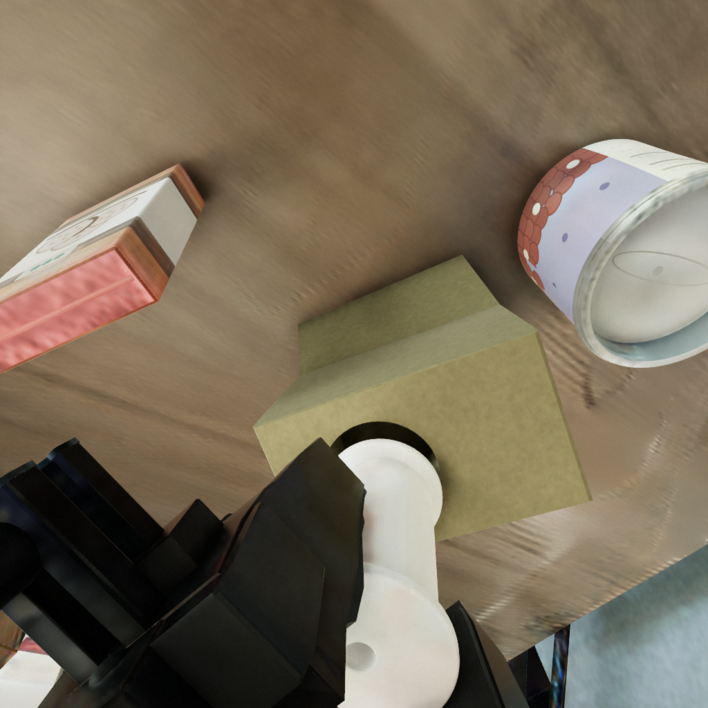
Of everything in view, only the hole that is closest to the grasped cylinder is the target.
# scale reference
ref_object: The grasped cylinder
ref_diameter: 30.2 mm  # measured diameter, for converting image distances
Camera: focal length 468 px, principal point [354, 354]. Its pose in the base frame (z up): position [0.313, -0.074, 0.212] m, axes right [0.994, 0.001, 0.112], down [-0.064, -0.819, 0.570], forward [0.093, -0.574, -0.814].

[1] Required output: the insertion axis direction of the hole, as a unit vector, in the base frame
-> [0.23, -0.38, -0.90]

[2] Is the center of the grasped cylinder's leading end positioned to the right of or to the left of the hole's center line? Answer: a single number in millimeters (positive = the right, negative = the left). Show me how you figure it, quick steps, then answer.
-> Leading end at [382, 493], hole at [380, 477]
Gap along the axis ≈ 3.2 mm
Pushed straight in, it lands at [383, 487]
Its miss has a component of 3.9 px to the right
Scale that way ≈ 3.82 px/mm
Offset = 3.9 / 3.82 = 1.0 mm
So: 1.0

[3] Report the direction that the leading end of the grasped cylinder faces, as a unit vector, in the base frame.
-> [0.23, -0.38, -0.90]

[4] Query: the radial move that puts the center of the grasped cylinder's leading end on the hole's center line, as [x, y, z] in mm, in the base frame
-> [-0.6, 2.6, -1.2]

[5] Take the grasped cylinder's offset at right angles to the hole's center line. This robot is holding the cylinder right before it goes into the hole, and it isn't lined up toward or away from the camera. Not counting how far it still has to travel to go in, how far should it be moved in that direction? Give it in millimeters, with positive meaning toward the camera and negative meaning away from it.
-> +2.8 mm

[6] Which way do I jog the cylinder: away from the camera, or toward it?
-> toward

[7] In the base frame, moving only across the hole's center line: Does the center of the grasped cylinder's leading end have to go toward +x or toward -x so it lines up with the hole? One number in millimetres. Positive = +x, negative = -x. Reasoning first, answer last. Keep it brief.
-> Move to the right ≈ -1.0 mm, along [0.96, -0.06, 0.27]
Move away from the viewer ≈ -2.8 mm, along [-0.16, -0.92, 0.35]
x: -1.0 × 0.96 + -2.8 × -0.16 = -0.5 mm
So: -0.5

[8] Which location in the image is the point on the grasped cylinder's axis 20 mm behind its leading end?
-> [375, 540]

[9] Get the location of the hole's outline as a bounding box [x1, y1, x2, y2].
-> [323, 421, 440, 529]

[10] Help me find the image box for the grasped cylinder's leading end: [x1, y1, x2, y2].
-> [324, 438, 442, 545]

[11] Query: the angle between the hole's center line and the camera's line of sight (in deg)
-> 28

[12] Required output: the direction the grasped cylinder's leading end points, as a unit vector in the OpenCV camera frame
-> [0.13, -0.22, 0.97]

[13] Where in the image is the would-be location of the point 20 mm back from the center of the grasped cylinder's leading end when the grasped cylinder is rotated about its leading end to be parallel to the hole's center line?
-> [375, 540]
